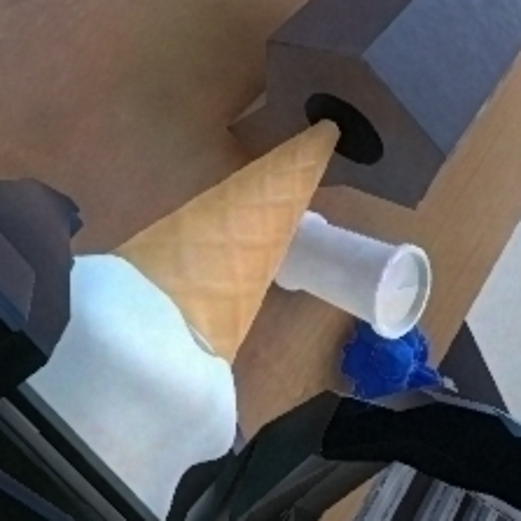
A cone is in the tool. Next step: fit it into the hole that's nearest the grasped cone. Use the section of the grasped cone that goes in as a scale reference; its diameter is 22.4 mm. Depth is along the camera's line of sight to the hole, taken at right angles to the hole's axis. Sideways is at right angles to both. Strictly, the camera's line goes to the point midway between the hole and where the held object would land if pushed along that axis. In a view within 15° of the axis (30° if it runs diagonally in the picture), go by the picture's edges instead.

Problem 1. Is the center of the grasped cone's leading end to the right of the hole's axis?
no

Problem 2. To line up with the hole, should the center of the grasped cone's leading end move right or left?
right

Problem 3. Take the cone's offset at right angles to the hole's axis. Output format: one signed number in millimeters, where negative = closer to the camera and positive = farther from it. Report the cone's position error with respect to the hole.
-5.4

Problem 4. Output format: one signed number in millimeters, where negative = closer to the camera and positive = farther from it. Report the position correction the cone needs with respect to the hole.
5.4

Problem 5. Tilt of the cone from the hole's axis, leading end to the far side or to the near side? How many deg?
far side, 5 deg
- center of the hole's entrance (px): (342, 130)
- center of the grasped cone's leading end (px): (333, 125)
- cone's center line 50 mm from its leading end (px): (175, 302)
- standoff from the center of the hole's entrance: 3.7 mm
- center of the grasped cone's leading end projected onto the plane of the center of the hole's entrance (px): (342, 115)
